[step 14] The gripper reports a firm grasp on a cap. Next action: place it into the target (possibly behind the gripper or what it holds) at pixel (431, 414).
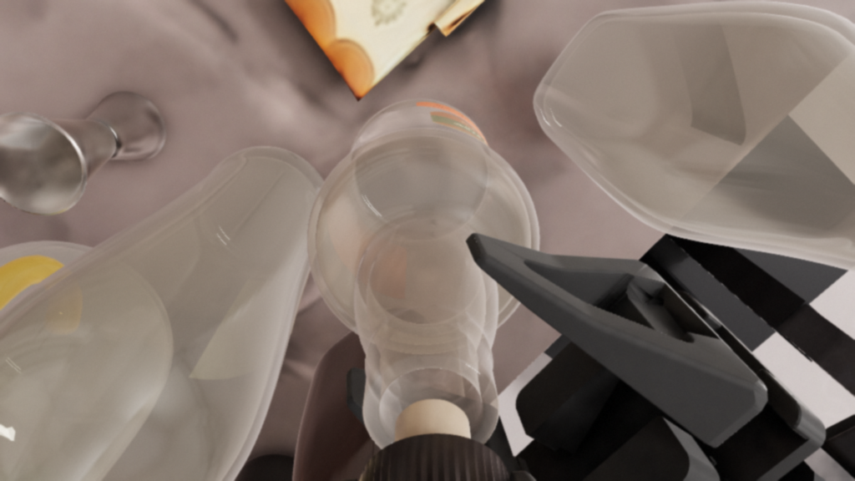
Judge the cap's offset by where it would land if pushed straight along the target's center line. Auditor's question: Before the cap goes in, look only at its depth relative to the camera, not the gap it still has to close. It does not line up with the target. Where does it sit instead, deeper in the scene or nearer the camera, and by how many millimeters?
Nearer the camera, 2 mm
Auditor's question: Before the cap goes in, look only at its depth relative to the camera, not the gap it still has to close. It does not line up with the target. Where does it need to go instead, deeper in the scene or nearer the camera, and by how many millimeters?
Deeper in the scene, 2 mm
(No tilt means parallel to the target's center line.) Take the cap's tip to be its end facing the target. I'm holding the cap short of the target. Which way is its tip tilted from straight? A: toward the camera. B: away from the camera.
A
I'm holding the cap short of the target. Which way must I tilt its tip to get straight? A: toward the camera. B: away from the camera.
B
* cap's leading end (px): (432, 423)
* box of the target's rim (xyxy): [378, 369, 483, 455]
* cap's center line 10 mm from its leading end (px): (433, 463)
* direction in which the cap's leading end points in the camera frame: [-0.03, -0.48, 0.87]
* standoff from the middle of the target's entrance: 5 mm
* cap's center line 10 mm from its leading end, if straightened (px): (433, 458)
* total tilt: 8 deg
